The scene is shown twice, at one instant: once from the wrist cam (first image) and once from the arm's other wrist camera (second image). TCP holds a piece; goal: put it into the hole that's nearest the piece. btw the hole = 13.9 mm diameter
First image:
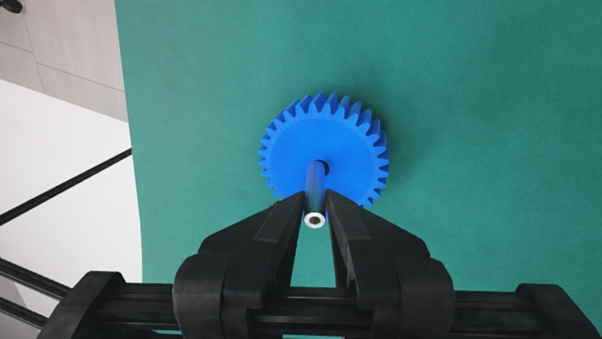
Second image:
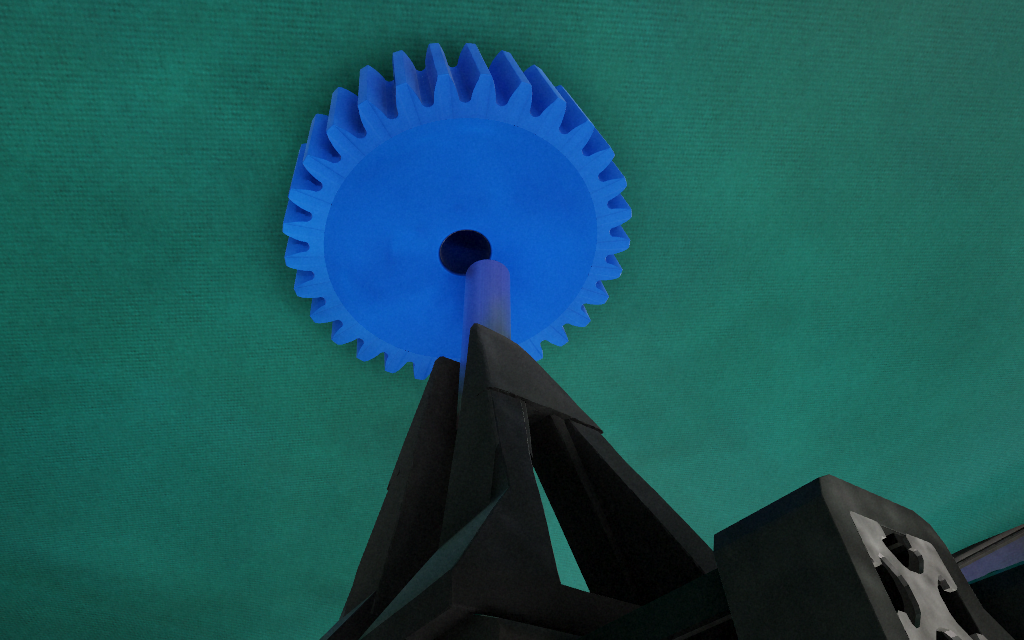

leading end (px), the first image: (316, 167)
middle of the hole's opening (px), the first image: (319, 168)
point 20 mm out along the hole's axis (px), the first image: (314, 182)
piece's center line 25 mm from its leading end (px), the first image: (315, 189)
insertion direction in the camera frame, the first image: [0.25, -0.46, 0.85]
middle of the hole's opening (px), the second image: (465, 253)
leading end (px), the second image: (487, 275)
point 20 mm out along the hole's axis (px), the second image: (474, 292)
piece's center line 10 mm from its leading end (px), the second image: (487, 300)
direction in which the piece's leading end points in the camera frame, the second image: [-0.01, -0.69, 0.72]
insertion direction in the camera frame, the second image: [-0.17, -0.59, 0.79]
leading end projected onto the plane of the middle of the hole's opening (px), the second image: (483, 258)
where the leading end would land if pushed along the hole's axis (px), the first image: (318, 162)
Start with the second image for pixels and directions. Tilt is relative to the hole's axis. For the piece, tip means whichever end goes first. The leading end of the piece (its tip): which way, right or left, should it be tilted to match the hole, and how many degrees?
Left, 10°
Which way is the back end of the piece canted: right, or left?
It's canted left.
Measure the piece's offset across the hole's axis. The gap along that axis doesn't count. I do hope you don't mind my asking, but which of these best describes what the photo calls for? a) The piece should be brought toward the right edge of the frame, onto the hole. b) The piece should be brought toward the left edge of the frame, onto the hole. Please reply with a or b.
b
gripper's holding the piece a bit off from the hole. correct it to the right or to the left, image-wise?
to the left
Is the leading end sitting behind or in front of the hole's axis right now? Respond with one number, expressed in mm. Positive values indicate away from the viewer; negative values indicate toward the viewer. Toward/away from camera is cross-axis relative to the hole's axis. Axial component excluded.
3.1
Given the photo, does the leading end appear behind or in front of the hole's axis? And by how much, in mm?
3.1 mm behind
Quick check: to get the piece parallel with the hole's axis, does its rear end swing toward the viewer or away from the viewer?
toward
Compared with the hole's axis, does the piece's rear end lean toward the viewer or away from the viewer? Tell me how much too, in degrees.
5° away
